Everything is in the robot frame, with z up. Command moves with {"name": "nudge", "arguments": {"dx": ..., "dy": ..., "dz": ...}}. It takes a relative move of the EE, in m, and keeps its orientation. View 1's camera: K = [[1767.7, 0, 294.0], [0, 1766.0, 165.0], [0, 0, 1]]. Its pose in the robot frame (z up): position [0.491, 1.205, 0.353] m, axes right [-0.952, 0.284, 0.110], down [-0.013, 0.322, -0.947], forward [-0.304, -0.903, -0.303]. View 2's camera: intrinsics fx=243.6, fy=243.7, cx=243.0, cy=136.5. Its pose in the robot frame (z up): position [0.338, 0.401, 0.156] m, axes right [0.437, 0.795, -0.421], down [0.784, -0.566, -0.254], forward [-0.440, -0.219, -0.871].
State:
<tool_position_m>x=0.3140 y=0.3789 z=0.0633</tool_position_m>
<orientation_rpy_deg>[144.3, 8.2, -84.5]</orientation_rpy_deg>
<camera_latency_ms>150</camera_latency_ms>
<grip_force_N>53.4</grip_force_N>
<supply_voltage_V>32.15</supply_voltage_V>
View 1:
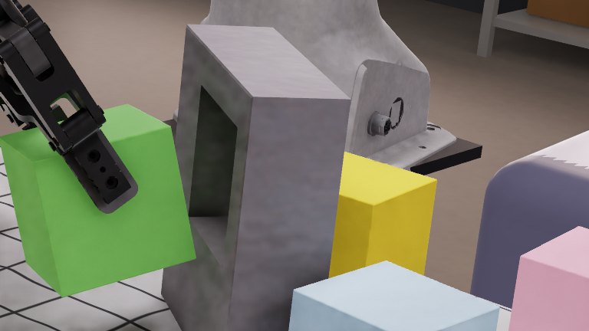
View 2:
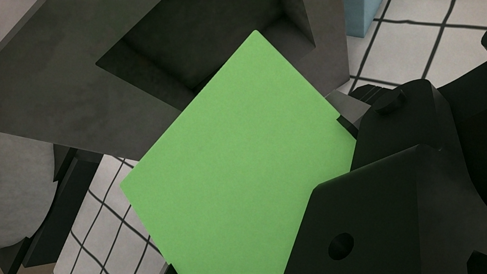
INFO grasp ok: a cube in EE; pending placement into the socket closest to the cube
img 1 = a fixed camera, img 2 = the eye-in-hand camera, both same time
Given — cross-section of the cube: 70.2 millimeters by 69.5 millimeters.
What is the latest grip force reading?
53.4 N

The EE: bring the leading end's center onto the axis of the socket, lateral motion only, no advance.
{"name": "nudge", "arguments": {"dx": 0.0000, "dy": 0.0185, "dz": 0.0092}}

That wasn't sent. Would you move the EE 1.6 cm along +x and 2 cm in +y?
{"name": "nudge", "arguments": {"dx": 0.0160, "dy": 0.0200, "dz": 0.0000}}
